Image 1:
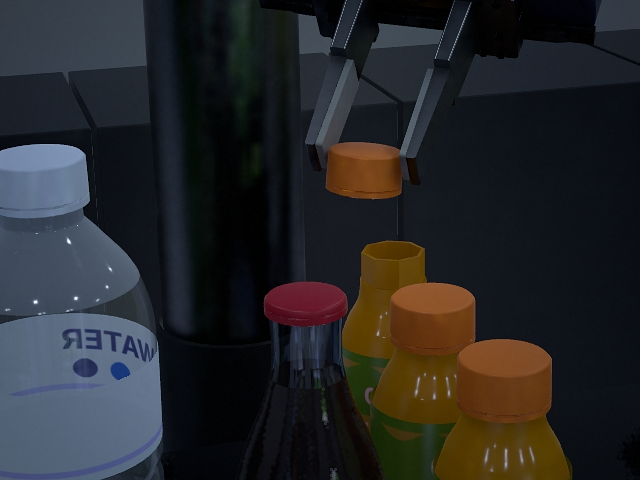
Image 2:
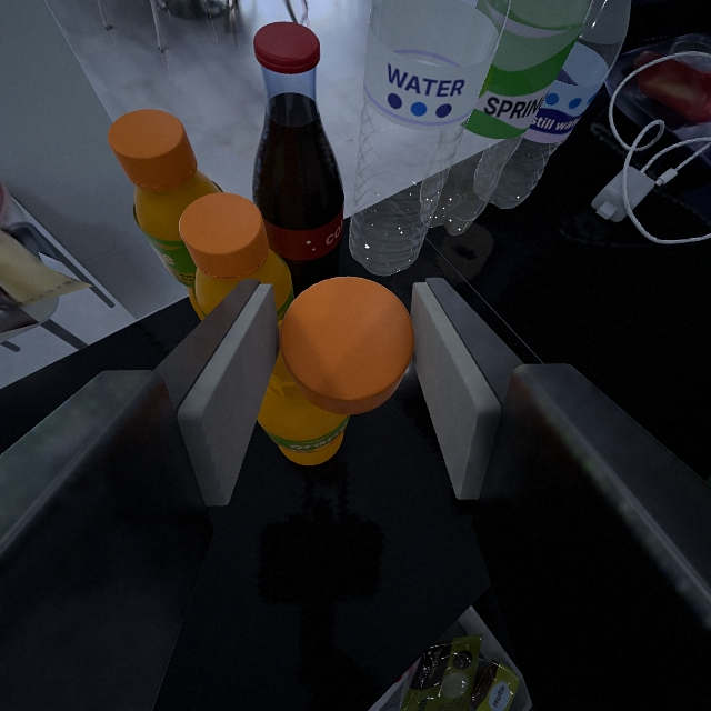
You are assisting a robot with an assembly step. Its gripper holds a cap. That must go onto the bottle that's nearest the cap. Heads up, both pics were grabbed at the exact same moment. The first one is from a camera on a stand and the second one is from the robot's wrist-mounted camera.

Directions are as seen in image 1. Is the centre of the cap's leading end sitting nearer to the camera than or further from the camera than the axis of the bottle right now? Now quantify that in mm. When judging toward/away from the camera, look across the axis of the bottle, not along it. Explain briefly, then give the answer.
Image 1: lower end at (363, 190), bottle at (393, 250)
Image 2: lower end at (347, 357), bottle at (295, 351)
Let g be the gap along the axis, d the offset away from image 1's camera, and s the offset to the right in image 1
s ≈ -12.3 mm
In image 1 it looks 25.8 mm out along the axis: 0.95 g + 0.33 d = 25.8
In image 2 it looks -4.2 mm out along the axis: 0.41 g - 0.91 d - 0.09 s = -4.2
Solving: g = 21.7 mm, d = 15.6 mm
Answer: further, 15.6 mm
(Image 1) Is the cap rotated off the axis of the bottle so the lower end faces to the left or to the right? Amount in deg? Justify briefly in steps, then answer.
Lower end at (363, 190)
10 mm back along its center line: (365, 167)
If it were straight, that would be at (363, 167)
The difference has a component of 2.0 px to the right
At about 2.36 px/mm, that's 2.0 / 2.36 = 0.8 mm
Its top leans asin(0.8 / 10) = 5° that way, so its lower end points to the left
Answer: left, 5°
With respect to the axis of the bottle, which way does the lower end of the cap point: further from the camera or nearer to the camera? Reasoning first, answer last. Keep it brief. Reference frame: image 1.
Lower end at (363, 190)
10 mm back along its center line: (365, 167)
If it were straight, that would be at (363, 167)
The difference has a component of 0.4 px further from the camera
At about 0.64 px/mm, that's 0.4 / 0.64 = 0.6 mm
Its top leans asin(0.6 / 10) = 3° that way, so its lower end points nearer to the camera
Answer: nearer
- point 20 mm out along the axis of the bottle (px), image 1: (392, 205)
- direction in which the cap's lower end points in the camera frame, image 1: [-0.06, 0.96, 0.27]
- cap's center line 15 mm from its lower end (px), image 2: (347, 338)
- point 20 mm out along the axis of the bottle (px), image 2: (291, 324)
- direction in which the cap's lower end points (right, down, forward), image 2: [-0.02, 0.32, 0.95]
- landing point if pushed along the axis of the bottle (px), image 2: (343, 382)
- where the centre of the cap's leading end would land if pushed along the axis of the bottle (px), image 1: (364, 239)
